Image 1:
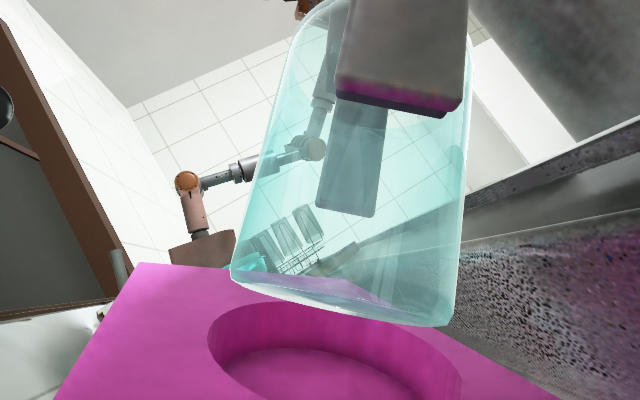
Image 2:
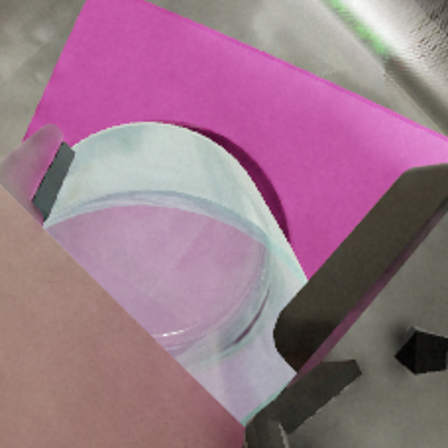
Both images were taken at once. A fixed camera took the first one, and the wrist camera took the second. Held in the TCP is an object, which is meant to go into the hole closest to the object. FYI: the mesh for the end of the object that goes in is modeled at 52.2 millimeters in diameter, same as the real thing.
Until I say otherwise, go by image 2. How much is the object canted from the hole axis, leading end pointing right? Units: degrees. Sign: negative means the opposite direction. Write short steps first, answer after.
Leading end at (146, 237)
30 mm back along its center line: (145, 287)
If it were straight, that would be at (112, 242)
The difference has a component of 30.0 px right
At about 5.32 px/mm, that's 30.0 / 5.32 = 5.6 mm
Its tail end leans asin(5.6 / 30) = 11° that way, so its leading end points left
Answer: -11
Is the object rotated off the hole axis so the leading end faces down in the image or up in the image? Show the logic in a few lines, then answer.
Leading end at (146, 237)
30 mm back along its center line: (145, 287)
If it were straight, that would be at (112, 242)
The difference has a component of 45.3 px down in the image
At about 5.45 px/mm, that's 45.3 / 5.45 = 8.3 mm
Its tail end leans asin(8.3 / 30) = 16° that way, so its leading end points up in the image
Answer: Up
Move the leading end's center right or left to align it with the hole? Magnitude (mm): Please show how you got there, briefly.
Leading end at (146, 237), hole at (159, 250)
Gap along the axis ≈ 9.2 mm
Pushed straight in, it lands at (155, 236)
Its miss has a component of 3.8 px left
Scale that way ≈ 4.42 px/mm
Offset = 3.8 / 4.42 = 0.9 mm
Answer: Right, 0.9 mm
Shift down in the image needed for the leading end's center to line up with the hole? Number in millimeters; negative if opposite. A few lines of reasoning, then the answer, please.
Leading end at (146, 237), hole at (159, 250)
Gap along the axis ≈ 9.2 mm
Pushed straight in, it lands at (155, 236)
Its miss has a component of 14.4 px up in the image
Scale that way ≈ 4.5 px/mm
Offset = 14.4 / 4.5 = 3.2 mm
Answer: 3.2
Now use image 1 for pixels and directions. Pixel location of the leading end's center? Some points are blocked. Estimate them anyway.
(334, 306)
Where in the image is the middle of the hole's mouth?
(332, 341)
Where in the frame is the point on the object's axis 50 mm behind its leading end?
(365, 130)
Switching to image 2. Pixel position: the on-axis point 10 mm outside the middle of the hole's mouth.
(150, 252)
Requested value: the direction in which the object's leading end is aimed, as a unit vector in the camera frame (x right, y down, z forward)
[-0.05, -0.38, 0.93]
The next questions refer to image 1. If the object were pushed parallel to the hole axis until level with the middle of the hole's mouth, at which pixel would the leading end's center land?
(327, 345)
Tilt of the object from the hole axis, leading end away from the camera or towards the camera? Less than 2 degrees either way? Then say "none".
Towards
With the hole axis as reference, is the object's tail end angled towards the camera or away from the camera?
Away
